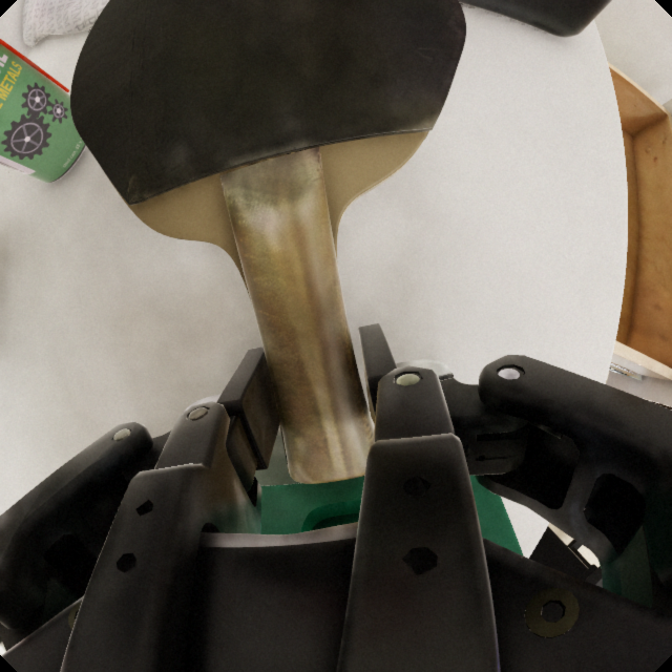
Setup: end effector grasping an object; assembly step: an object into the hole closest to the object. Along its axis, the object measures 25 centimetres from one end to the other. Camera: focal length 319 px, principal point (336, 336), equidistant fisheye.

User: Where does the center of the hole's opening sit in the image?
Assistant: (350, 529)
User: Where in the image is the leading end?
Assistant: (335, 465)
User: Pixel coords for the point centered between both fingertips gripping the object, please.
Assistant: (319, 364)
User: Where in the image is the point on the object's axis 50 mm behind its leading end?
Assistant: (304, 325)
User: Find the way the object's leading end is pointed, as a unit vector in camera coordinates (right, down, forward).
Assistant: [0.18, 0.96, 0.22]
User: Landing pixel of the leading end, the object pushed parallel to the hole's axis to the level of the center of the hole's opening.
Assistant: (340, 483)
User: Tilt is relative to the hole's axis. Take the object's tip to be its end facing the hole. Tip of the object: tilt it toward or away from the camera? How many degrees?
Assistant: Away, 19.2°
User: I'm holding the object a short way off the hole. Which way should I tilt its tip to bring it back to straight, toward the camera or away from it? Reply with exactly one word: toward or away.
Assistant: away
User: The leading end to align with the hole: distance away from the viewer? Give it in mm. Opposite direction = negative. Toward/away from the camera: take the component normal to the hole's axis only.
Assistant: -20.0
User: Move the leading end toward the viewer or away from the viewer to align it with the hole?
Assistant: Toward
